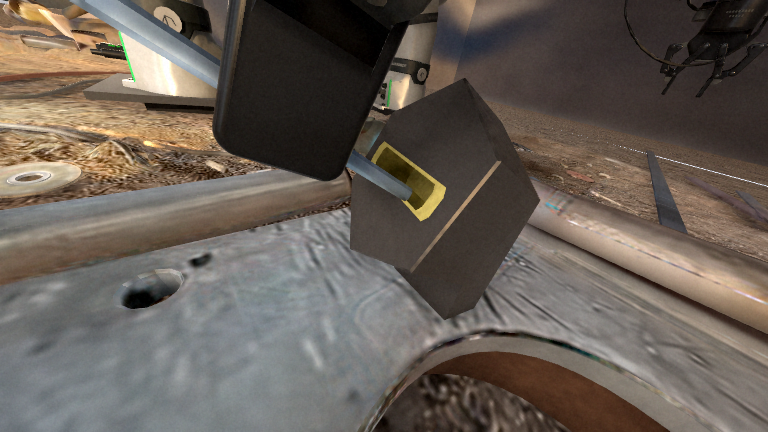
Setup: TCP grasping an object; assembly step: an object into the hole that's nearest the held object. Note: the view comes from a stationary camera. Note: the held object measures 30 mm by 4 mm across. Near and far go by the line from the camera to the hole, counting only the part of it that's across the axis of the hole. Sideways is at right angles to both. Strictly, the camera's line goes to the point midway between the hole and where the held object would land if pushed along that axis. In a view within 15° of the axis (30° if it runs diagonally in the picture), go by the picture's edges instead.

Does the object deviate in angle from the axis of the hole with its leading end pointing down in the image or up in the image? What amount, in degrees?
down, 3.6°

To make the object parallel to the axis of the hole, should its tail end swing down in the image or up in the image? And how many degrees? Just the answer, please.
down, 3.6°

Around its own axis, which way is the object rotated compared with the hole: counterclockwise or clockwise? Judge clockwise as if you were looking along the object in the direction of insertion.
counterclockwise

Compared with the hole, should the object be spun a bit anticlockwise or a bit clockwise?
clockwise

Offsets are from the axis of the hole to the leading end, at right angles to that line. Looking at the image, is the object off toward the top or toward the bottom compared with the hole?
It's off toward the bottom of the image.

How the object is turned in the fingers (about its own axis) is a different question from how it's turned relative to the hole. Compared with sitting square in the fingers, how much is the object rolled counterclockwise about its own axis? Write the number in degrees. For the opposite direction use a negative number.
18.1

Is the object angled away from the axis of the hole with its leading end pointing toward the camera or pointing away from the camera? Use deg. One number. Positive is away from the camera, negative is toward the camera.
1.1

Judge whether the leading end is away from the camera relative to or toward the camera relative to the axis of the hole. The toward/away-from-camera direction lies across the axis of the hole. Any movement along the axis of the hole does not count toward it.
away
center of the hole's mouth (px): (399, 173)
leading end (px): (383, 181)
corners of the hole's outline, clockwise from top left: (385, 145), (437, 186), (417, 212), (373, 165)
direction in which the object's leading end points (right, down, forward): [0.71, 0.35, 0.60]
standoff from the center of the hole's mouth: 1.6 mm
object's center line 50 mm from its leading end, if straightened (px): (191, 80)
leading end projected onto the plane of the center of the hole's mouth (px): (387, 183)
